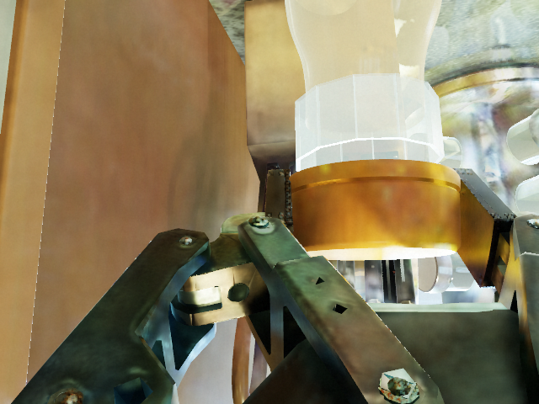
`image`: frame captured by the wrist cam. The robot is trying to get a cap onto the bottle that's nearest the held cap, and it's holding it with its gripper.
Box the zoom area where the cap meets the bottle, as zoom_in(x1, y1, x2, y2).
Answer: zoom_in(249, 80, 539, 370)
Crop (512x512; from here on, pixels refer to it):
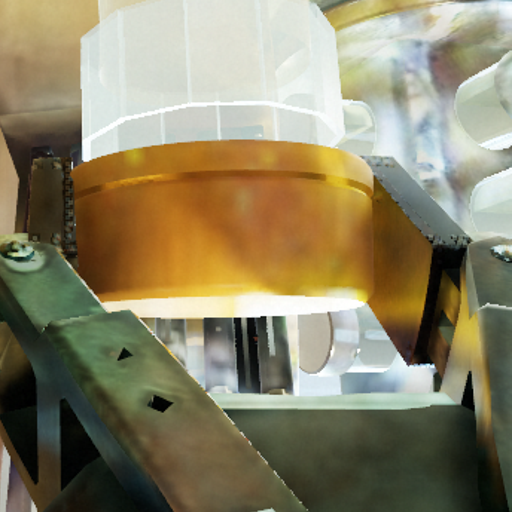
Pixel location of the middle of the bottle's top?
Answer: [208, 149]
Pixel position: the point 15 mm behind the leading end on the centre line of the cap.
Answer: [214, 259]
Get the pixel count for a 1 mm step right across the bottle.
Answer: 5.5
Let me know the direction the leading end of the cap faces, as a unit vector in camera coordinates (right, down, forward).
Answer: [0.01, -0.98, 0.19]
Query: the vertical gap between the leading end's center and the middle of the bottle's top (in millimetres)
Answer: 7
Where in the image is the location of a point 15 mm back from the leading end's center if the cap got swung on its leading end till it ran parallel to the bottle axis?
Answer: [217, 258]
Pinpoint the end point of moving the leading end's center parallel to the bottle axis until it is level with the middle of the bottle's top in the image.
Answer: [210, 143]
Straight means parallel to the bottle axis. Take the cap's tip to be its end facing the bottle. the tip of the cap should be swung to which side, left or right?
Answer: left
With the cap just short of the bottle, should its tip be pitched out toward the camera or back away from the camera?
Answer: Back away from the camera
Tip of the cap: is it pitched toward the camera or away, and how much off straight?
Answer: Toward, 3°
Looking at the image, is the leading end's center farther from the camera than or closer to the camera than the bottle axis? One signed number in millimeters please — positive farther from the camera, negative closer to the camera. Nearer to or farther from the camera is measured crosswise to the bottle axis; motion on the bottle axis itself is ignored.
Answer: -3
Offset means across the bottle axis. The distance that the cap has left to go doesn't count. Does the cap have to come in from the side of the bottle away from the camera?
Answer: No
